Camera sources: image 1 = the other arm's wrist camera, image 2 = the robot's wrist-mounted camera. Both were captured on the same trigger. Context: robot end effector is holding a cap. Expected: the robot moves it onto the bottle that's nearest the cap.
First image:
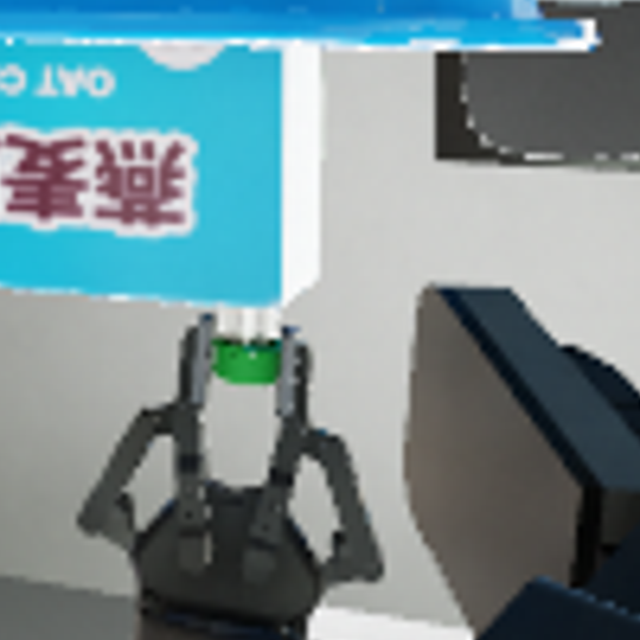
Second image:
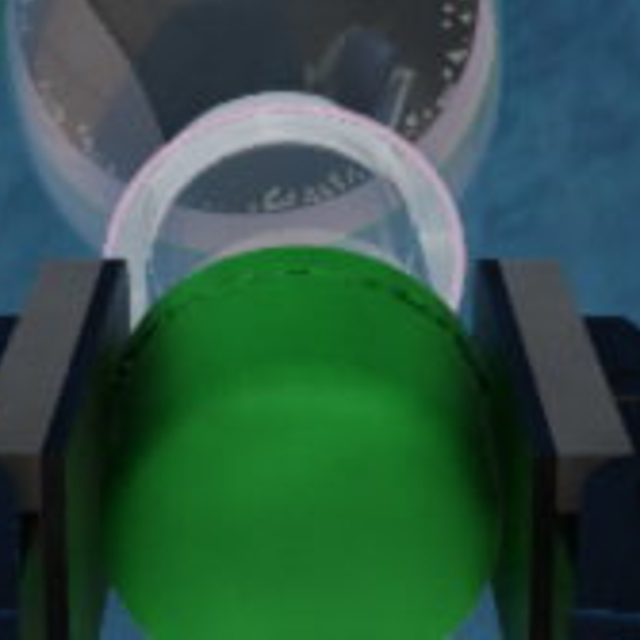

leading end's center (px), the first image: (247, 339)
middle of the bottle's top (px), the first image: (247, 336)
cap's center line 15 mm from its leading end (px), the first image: (245, 372)
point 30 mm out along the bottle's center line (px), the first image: (246, 404)
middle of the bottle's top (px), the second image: (297, 366)
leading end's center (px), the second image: (299, 406)
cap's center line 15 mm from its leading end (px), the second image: (300, 531)
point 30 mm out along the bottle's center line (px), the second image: (328, 601)
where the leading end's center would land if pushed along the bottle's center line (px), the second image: (298, 393)
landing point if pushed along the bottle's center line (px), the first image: (247, 335)
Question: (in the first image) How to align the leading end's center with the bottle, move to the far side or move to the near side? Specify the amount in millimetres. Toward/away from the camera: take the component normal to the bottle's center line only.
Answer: near side, 2 mm
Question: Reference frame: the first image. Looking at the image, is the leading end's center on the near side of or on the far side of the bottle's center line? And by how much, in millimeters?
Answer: far side, 2 mm
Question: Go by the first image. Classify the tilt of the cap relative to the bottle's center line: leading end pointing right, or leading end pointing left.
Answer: right
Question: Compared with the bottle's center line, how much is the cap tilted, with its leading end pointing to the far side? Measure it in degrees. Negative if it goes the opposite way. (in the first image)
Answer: -5
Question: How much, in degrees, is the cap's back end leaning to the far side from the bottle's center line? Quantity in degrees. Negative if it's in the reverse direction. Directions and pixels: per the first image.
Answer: 5
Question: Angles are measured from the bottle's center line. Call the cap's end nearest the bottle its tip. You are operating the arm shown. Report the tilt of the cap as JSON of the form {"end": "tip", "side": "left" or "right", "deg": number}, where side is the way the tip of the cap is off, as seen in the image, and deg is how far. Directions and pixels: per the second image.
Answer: {"end": "tip", "side": "right", "deg": 4}
